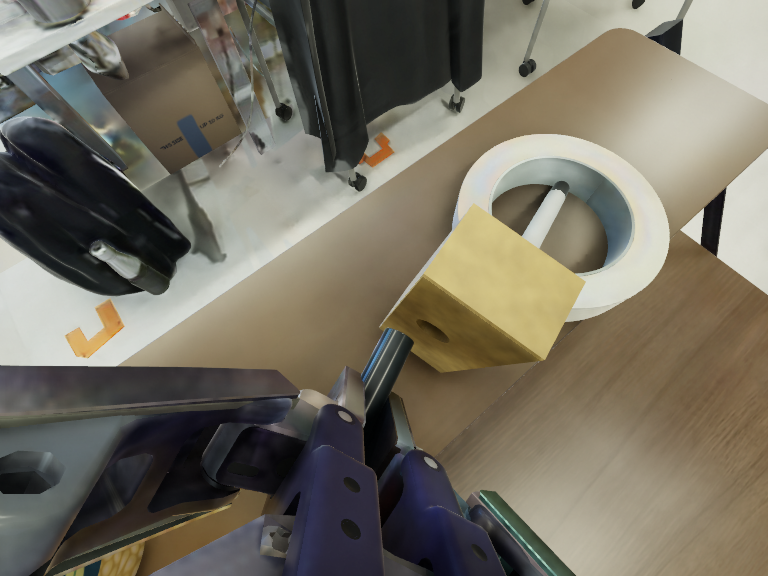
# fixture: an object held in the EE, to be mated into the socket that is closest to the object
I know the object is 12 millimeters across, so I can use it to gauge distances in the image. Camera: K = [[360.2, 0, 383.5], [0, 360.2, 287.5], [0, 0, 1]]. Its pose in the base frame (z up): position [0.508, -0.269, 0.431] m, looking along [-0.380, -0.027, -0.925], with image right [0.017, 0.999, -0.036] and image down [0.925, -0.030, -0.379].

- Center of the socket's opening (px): (432, 331)
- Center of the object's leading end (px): (399, 335)
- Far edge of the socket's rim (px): (429, 335)
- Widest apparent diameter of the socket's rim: 40 px
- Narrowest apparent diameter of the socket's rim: 11 px
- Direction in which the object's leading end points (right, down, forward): [0.45, -0.83, 0.34]
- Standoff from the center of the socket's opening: 10 mm
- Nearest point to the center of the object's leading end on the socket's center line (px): (418, 352)
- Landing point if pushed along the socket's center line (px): (414, 314)
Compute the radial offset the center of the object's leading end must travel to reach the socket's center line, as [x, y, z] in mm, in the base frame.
[5.1, 7.1, -5.9]
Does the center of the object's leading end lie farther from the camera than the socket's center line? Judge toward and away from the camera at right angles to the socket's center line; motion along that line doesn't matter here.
No
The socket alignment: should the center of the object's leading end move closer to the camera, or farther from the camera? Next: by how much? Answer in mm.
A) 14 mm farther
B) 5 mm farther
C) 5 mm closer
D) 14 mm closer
B
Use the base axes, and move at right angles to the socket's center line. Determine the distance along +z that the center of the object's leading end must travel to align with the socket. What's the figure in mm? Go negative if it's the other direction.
-6
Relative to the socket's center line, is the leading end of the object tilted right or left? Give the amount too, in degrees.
8° left
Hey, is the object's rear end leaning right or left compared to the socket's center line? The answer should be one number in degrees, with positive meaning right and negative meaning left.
8
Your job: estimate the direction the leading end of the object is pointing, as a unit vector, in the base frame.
[-0.89, 0.46, -0.02]
